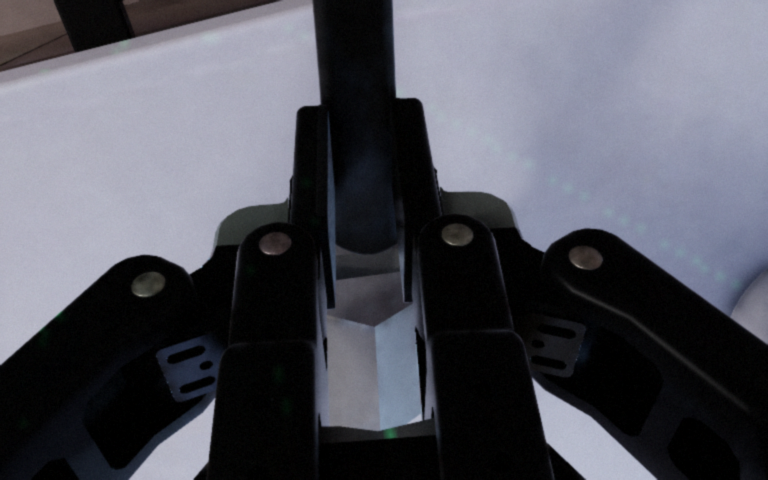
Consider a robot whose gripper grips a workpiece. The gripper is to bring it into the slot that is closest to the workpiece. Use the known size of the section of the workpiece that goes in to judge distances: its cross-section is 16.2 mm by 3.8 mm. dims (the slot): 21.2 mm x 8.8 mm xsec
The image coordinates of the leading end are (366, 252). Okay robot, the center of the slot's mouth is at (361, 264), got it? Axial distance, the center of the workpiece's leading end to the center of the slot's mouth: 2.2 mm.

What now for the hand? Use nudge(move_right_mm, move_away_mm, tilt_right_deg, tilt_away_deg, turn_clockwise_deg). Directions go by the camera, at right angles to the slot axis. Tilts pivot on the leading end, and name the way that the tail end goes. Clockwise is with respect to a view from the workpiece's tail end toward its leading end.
nudge(-1.5, -1.6, 0, 0, -11)
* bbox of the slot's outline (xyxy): [316, 248, 405, 281]
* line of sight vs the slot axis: 49°
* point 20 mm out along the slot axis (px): (356, 195)
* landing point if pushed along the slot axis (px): (367, 259)
